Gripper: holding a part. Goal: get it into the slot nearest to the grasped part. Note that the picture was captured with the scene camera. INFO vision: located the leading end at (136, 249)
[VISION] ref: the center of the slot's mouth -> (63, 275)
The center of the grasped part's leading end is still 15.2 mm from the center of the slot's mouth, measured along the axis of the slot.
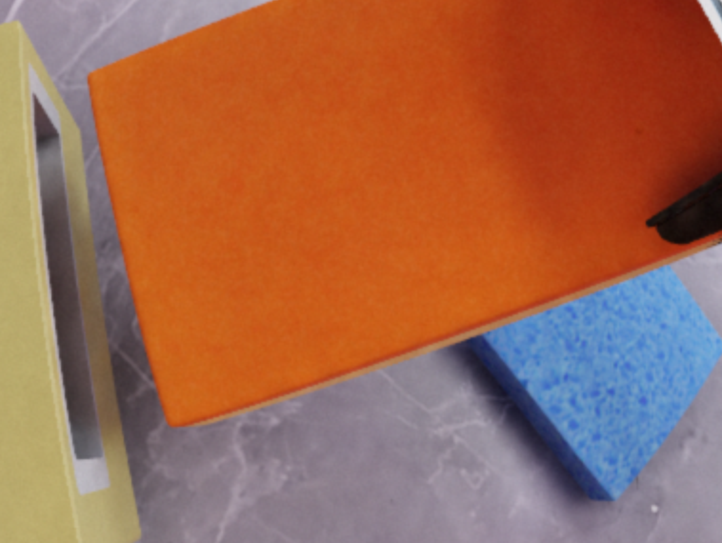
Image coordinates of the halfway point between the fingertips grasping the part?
(559, 104)
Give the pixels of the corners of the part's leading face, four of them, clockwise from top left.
(80, 73), (122, 111), (199, 427), (159, 429)
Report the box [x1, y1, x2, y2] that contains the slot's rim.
[31, 88, 103, 459]
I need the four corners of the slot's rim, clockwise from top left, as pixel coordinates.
(31, 88), (59, 133), (103, 459), (75, 459)
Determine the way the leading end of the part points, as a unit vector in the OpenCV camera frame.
[-0.93, 0.33, 0.15]
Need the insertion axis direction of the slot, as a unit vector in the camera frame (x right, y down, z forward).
[-0.98, 0.19, -0.06]
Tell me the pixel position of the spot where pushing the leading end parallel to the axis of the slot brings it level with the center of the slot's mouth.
(60, 263)
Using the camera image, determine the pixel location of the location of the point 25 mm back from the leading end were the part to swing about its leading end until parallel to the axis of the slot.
(265, 224)
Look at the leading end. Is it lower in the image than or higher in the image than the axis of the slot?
higher
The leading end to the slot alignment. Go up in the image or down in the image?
down
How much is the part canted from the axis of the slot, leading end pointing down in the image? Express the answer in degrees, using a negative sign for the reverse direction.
+8
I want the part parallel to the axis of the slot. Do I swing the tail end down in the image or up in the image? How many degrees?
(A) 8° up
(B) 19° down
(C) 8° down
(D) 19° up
C
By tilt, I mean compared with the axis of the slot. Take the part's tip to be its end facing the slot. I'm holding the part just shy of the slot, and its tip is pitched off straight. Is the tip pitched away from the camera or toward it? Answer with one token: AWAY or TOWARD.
AWAY
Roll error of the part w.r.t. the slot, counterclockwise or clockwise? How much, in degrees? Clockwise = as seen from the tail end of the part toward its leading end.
0°
